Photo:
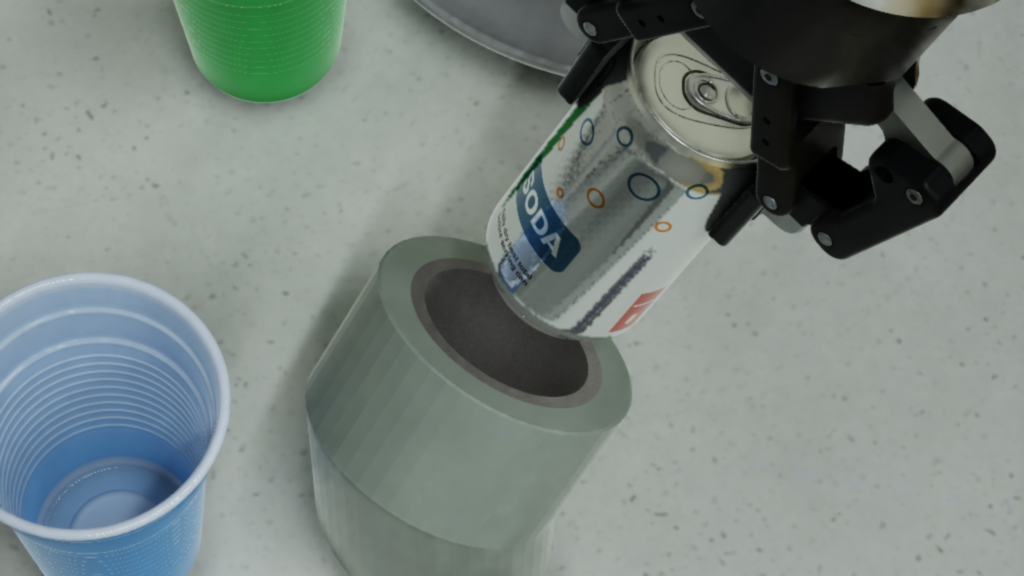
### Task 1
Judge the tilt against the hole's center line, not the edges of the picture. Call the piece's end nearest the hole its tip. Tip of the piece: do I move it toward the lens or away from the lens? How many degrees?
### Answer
Toward the lens, 19°
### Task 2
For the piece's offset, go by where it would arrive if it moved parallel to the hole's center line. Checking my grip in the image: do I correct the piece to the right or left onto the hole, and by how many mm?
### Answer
Left, 3 mm
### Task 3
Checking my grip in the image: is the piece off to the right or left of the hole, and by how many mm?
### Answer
Right, 3 mm
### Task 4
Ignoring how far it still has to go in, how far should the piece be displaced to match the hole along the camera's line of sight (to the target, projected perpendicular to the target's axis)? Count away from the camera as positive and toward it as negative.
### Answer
+8 mm
